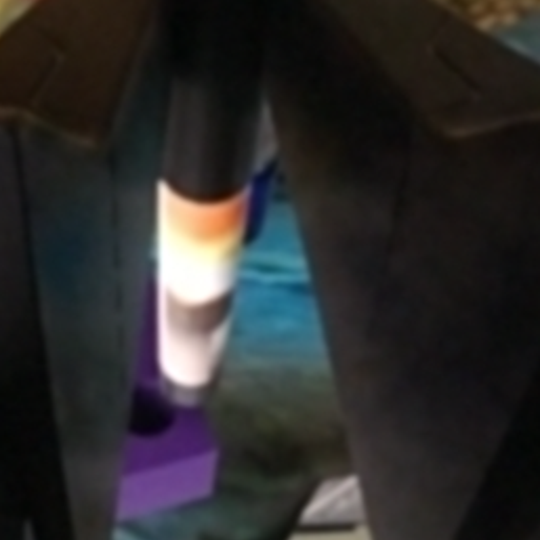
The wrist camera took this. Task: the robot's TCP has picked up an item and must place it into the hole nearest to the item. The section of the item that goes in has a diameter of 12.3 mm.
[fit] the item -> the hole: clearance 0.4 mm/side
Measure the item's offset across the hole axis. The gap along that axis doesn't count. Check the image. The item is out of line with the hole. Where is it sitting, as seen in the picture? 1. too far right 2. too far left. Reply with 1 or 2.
1

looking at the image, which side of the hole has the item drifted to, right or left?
right

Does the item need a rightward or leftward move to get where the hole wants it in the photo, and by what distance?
Leftward, 9.0 mm

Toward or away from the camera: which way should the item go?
Toward the camera

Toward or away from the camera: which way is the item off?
Away from the camera
